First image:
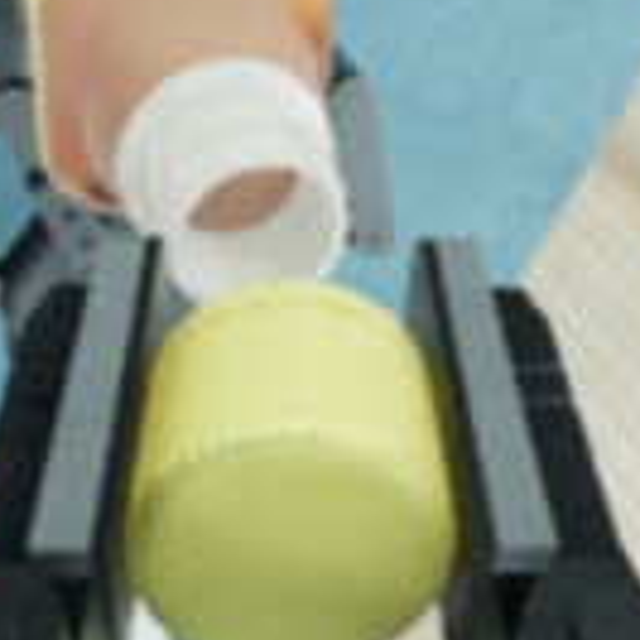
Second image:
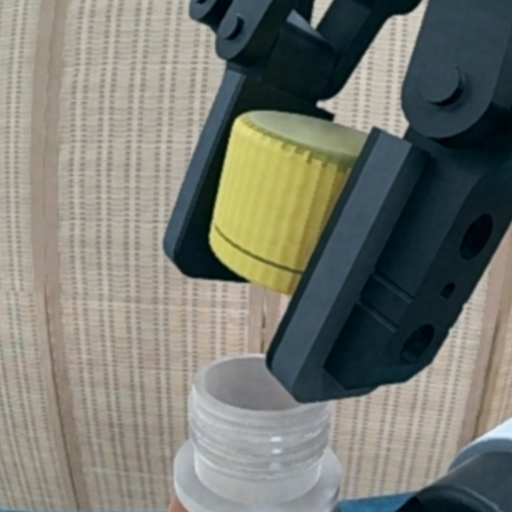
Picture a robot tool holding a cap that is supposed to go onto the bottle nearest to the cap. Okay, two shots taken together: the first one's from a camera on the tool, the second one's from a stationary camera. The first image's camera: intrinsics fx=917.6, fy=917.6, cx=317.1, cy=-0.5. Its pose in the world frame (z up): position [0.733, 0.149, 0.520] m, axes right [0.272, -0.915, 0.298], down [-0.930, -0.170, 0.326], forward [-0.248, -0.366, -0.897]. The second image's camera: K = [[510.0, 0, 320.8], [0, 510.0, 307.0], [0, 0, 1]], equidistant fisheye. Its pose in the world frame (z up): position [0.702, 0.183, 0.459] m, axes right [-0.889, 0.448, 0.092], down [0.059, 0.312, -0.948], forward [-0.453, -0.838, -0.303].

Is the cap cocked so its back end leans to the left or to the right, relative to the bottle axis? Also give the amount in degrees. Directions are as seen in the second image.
Right, 9 degrees
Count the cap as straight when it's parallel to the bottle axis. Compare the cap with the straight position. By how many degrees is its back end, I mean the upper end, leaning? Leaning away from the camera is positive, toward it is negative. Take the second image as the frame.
-12°
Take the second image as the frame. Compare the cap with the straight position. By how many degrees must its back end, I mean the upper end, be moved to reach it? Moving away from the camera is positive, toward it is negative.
+12°
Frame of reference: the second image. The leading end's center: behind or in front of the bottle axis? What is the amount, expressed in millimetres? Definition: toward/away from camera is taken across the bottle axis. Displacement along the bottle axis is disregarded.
Behind, 0.9 mm
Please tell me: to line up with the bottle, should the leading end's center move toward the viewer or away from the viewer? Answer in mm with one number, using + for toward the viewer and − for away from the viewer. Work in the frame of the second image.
0.9
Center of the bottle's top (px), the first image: (260, 238)
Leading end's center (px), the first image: (288, 391)
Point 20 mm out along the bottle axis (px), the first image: (302, 335)
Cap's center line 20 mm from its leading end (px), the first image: (291, 552)
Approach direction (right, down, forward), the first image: [-0.30, -0.33, 0.90]
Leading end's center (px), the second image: (299, 256)
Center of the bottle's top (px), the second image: (261, 381)
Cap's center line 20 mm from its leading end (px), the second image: (331, 142)
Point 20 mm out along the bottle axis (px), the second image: (268, 274)
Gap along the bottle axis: 23.3 mm
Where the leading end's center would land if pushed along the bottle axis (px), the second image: (289, 381)
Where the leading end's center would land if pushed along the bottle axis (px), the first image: (242, 269)
